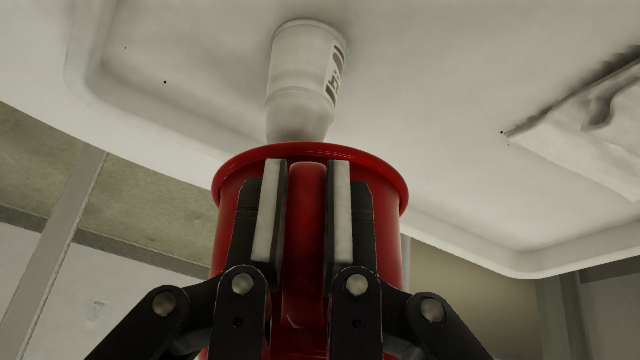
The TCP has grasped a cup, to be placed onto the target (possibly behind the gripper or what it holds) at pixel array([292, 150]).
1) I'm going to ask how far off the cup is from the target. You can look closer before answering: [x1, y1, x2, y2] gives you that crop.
[180, 40, 500, 360]
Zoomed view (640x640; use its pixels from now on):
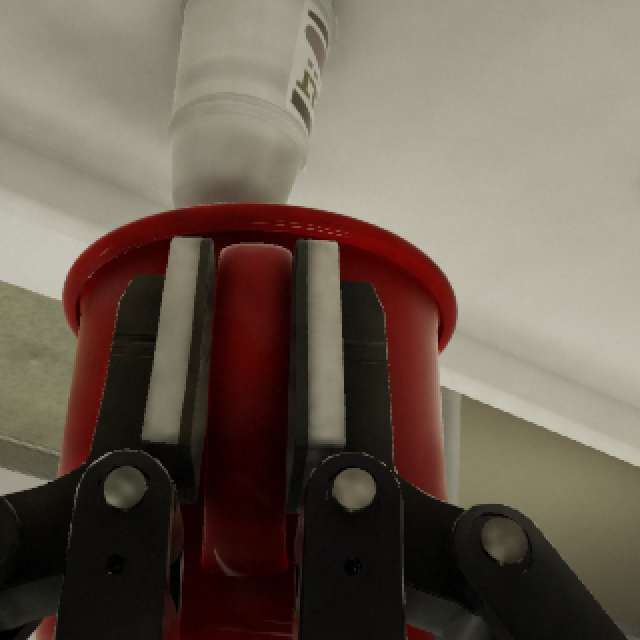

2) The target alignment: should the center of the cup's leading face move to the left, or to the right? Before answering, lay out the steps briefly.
Leading end at (260, 309), target at (224, 220)
Gap along the axis ≈ 24.1 mm
Pushed straight on, it lands at (272, 225)
Its miss has a component of 48.5 px to the right
Scale that way ≈ 3.98 px/mm
Offset = 48.5 / 3.98 = 12.2 mm
=> left

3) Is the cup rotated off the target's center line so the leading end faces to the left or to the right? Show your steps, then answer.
Leading end at (260, 309)
50 mm back along its center line: (250, 517)
If it were straight, that would be at (228, 517)
The difference has a component of 21.7 px to the right
At about 4.76 px/mm, that's 21.7 / 4.76 = 4.6 mm
Its tail end leans asin(4.6 / 50) = 5° that way, so its leading end points to the left
=> left

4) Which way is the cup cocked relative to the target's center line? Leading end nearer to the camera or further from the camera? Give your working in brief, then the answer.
If it were straight, the cup would be seen about 62° from end-on
It's seen about 61° from end-on
Its tail end leans 62 - 61 = 1° nearer to the camera, so its leading end points further from the camera
=> further

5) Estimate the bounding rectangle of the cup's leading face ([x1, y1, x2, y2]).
[66, 196, 453, 388]
